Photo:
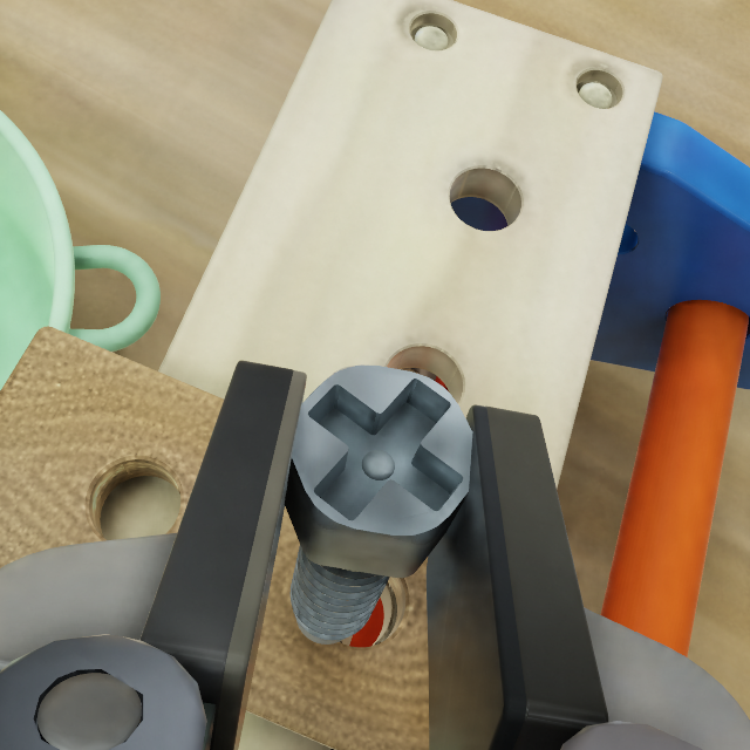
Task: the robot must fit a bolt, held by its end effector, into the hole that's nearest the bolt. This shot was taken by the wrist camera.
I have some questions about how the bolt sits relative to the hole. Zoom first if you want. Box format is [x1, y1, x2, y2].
[190, 480, 460, 750]
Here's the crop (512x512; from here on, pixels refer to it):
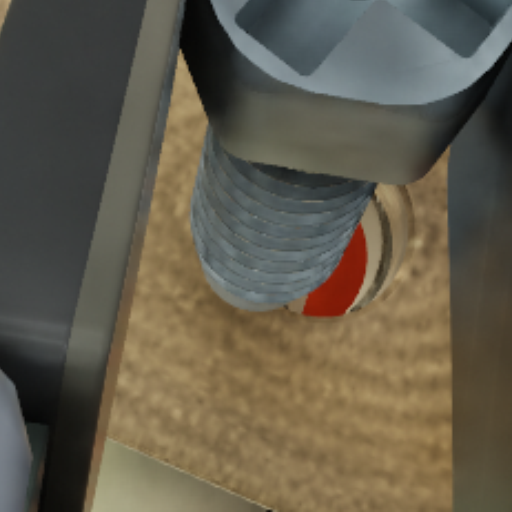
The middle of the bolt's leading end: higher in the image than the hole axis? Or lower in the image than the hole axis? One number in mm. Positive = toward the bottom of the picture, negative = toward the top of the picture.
3
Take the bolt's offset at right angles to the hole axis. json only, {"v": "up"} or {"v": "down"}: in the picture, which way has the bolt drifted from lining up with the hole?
{"v": "down"}
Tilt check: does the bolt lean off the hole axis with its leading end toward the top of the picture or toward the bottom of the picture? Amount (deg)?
Down, 9.8 degrees
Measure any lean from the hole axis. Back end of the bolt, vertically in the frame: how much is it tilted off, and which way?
9.8°, up
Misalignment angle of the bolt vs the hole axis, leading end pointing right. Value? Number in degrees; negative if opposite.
-2.3
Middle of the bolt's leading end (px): (256, 256)
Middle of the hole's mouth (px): (324, 226)
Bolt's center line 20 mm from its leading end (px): (289, 163)
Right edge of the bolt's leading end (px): (313, 257)
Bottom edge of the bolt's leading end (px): (256, 314)
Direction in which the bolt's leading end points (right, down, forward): [-0.15, 0.52, 0.84]
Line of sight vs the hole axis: 9.4 degrees
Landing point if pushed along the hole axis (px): (253, 263)
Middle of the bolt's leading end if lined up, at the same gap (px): (330, 218)
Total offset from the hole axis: 6 mm
